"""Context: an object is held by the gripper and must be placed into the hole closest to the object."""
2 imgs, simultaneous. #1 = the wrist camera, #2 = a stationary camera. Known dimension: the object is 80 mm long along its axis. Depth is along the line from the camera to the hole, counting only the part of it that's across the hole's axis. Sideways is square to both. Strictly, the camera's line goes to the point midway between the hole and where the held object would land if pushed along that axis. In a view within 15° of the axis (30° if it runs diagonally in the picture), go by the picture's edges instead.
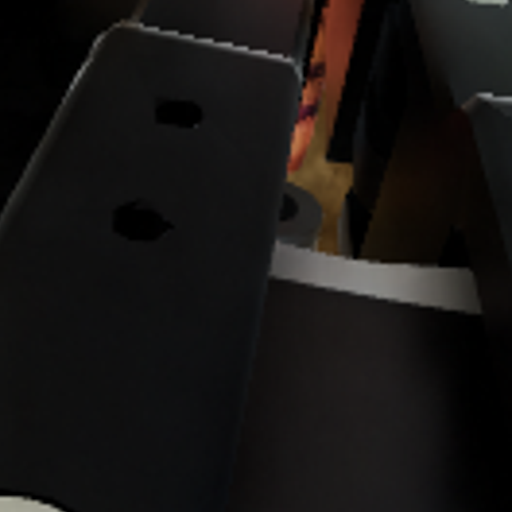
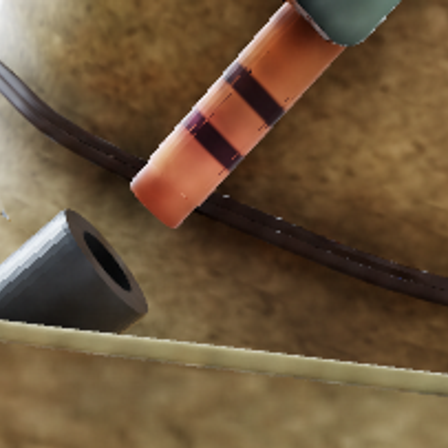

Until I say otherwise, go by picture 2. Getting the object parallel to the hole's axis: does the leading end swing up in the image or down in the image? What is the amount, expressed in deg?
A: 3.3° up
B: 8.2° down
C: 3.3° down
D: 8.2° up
D

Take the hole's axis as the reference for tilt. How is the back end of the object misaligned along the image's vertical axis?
Tilted up

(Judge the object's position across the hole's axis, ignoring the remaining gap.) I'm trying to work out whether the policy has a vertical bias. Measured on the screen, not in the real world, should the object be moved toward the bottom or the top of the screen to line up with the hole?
Bottom

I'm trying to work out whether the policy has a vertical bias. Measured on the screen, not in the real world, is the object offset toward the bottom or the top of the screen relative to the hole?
Top
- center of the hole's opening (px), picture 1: (267, 204)
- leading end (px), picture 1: (276, 159)
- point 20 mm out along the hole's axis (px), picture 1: (295, 78)
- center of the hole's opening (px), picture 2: (107, 261)
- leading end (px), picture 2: (151, 208)
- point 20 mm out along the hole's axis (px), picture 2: (238, 153)
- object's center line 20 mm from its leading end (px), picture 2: (272, 73)
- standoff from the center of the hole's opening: 8 mm
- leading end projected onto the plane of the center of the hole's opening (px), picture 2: (99, 251)
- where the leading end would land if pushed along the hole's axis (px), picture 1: (265, 209)
